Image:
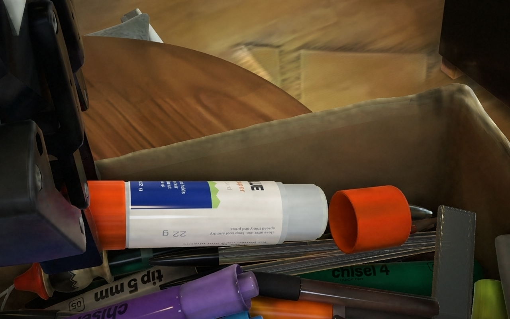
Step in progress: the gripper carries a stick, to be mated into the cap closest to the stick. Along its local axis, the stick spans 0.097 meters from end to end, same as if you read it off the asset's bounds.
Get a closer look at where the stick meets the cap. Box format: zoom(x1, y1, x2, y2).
zoom(130, 49, 400, 319)
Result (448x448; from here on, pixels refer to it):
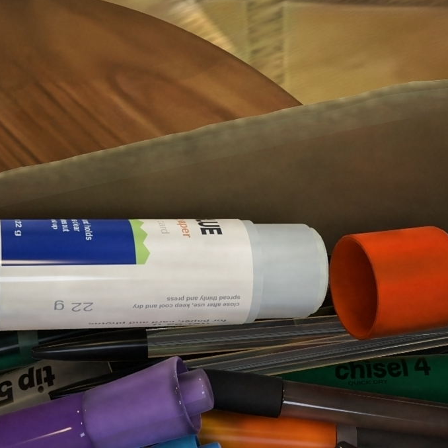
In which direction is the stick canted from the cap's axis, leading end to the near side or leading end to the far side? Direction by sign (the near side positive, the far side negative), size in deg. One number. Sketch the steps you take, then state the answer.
If it were straight, the stick would be seen about 65° from end-on
It's seen about 69° from end-on
Its tail end leans 69 - 65 = 4° to the far side, so its leading end points to the near side
=> 4
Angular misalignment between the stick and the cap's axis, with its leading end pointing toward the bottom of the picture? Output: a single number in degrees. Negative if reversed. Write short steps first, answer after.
Leading end at [314, 270]
50 mm back along its center line: [120, 270]
If it were straight, that would be at [124, 291]
The difference has a component of 22.3 px toward the top of the picture
At about 4.19 px/mm, that's 22.3 / 4.19 = 5.3 mm
Its tail end leans asin(5.3 / 50) = 6° that way, so its leading end points toward the bottom of the picture
=> 6
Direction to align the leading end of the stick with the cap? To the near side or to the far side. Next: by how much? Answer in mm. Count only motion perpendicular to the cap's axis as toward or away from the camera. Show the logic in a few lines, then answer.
Leading end at [314, 270], cap at [352, 287]
Gap along the axis ≈ 9.6 mm
Pushed straight in, it lands at [347, 266]
Its miss has a component of 2.6 px to the far side
Scale that way ≈ 1.77 px/mm
Offset = 2.6 / 1.77 = 1.5 mm
=> 1.5 mm to the near side
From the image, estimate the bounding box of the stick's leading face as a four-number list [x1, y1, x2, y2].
[298, 227, 330, 313]
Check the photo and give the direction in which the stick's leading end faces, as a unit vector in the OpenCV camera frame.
[0.96, 0.02, 0.26]
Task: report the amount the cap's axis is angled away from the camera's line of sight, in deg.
63
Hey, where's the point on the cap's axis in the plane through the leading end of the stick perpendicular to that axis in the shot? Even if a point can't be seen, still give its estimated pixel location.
[319, 291]
